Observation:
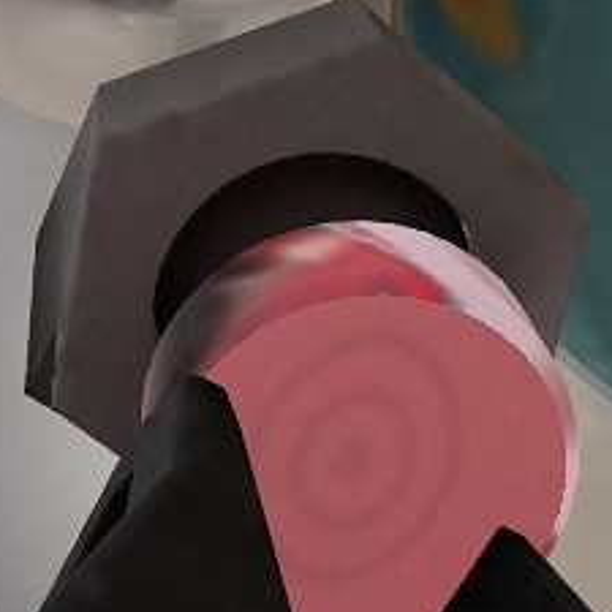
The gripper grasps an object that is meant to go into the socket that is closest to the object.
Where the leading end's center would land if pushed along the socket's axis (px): [304, 274]
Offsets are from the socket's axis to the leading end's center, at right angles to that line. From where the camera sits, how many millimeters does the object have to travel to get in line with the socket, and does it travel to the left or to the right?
0.6 mm, to the right
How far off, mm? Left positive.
0.6 mm
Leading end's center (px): [344, 404]
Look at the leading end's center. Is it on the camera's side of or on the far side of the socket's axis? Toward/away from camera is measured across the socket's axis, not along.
Camera's side
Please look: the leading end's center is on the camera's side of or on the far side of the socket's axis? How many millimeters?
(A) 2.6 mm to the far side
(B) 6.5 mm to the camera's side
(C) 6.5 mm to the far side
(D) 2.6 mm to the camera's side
B
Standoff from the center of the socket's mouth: 40.3 mm
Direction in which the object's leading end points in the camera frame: [-0.10, -0.29, 0.95]
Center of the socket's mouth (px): [321, 312]
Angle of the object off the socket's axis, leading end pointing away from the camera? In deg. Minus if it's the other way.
-0.2
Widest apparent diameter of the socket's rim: 337 px
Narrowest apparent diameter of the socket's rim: 306 px
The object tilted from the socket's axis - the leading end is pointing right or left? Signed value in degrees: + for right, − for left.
0.0
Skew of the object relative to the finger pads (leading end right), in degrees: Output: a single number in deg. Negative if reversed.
+0.1
